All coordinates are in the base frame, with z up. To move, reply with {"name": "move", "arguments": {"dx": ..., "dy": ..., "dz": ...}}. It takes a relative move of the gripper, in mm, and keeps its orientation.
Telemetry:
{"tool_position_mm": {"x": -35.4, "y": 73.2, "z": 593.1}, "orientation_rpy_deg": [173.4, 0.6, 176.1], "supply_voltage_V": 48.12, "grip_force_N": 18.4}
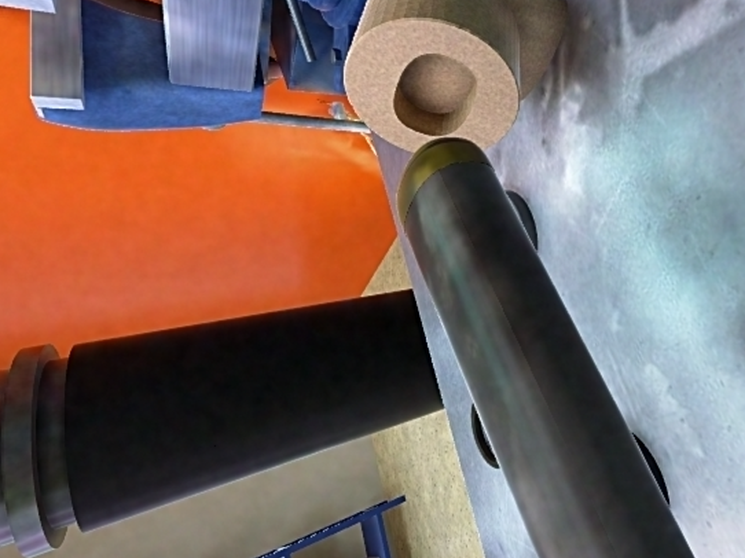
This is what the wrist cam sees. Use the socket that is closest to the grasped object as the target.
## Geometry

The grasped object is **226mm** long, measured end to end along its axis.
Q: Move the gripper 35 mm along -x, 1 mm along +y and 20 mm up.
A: {"name": "move", "arguments": {"dx": -35.0, "dy": 1.0, "dz": 20.0}}
